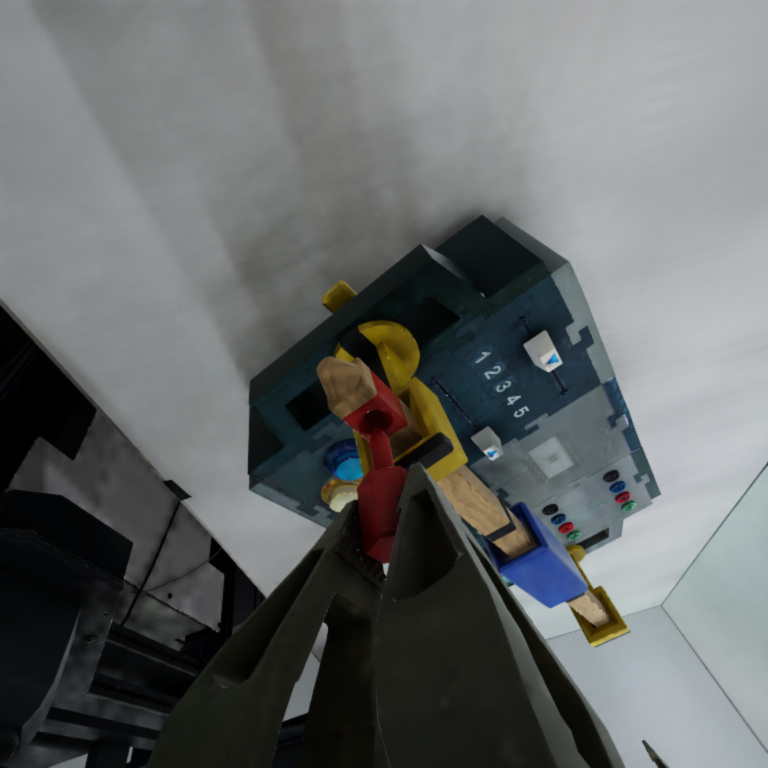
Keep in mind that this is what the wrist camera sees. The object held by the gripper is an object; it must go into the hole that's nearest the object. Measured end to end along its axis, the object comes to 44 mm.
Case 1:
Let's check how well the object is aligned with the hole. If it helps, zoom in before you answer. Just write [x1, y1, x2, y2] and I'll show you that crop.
[330, 400, 440, 510]
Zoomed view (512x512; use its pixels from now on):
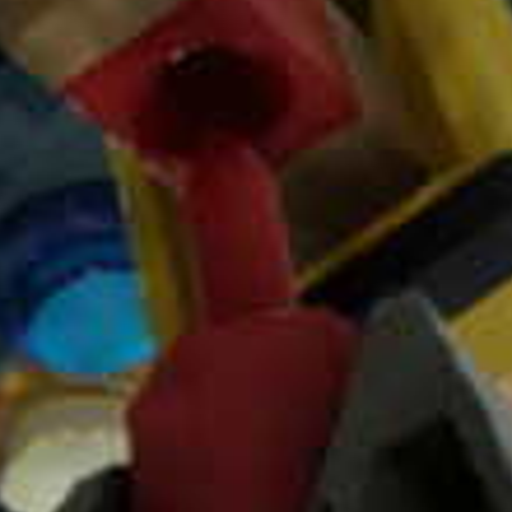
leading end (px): (220, 143)
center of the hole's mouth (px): (212, 103)
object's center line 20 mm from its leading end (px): (257, 358)
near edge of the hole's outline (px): (197, 51)
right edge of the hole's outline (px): (284, 82)
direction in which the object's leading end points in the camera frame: [-0.14, -0.65, 0.74]
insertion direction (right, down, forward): [-0.22, -0.62, 0.75]
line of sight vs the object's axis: 48°
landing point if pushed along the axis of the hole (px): (214, 122)
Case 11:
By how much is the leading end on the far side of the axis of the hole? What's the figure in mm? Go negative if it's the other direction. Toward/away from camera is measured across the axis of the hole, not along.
+2
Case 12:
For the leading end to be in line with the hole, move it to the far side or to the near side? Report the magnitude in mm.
2 mm to the near side
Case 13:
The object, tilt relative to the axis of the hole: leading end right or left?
right
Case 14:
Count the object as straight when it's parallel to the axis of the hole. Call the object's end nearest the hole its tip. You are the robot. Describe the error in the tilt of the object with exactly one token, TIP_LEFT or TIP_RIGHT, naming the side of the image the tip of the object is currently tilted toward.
TIP_RIGHT
